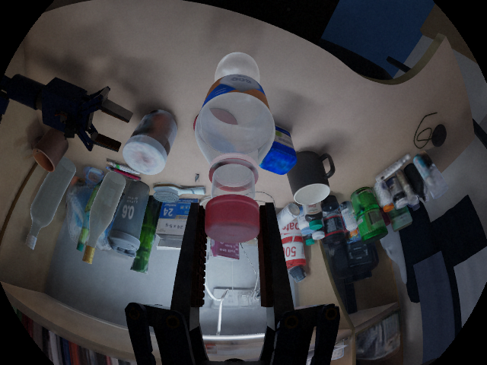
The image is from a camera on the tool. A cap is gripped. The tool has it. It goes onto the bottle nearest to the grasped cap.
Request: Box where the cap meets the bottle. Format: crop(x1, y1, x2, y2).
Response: crop(180, 170, 280, 270)
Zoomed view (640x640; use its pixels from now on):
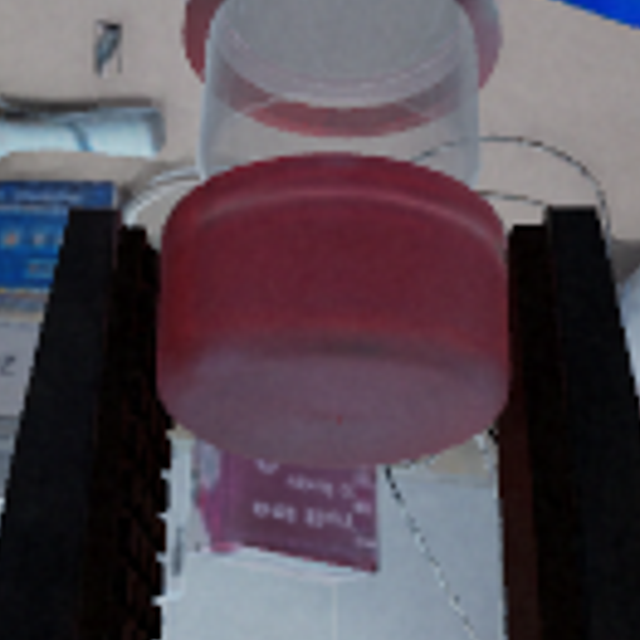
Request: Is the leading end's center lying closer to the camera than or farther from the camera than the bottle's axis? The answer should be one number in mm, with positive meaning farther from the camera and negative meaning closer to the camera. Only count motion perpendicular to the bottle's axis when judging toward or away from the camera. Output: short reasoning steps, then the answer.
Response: Leading end at (334, 246), bottle at (338, 172)
Gap along the axis ≈ 5.2 mm
Pushed straight on, it lands at (335, 199)
Its miss has a component of 27.2 px farther from the camera
Scale that way ≈ 5.83 px/mm
Offset = 27.2 / 5.83 = 4.7 mm
Answer: 4.7
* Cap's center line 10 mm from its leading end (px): (333, 344)
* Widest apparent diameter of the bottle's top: 286 px
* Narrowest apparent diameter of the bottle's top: 158 px
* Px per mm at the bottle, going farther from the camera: 6.0
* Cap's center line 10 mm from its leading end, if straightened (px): (332, 344)
